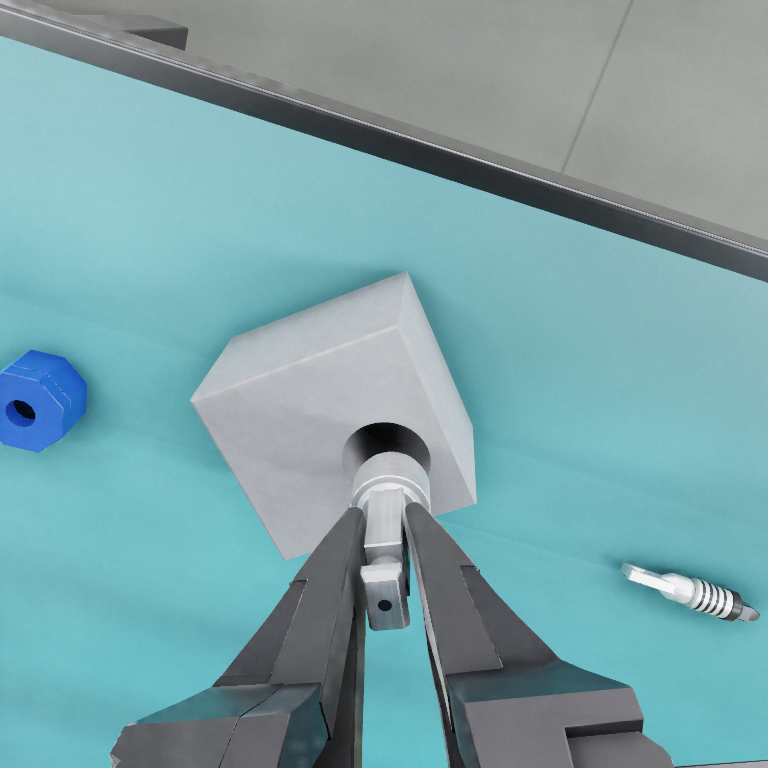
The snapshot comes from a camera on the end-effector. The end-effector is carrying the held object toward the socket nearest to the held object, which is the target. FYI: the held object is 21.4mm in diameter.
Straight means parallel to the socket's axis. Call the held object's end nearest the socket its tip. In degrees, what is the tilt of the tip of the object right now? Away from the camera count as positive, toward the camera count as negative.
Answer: +6°
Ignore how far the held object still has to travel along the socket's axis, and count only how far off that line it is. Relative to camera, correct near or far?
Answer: Far
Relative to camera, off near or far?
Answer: Near
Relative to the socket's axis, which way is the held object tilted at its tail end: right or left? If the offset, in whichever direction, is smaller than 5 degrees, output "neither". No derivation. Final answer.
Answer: neither
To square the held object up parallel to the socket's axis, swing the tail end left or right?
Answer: Left
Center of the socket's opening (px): (386, 461)
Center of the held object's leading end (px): (391, 482)
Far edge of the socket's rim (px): (381, 498)
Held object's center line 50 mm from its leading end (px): (385, 588)
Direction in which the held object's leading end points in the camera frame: [0.04, -0.35, 0.94]
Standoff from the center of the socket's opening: 13.0 mm
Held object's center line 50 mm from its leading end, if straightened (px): (375, 606)
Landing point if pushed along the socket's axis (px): (394, 458)
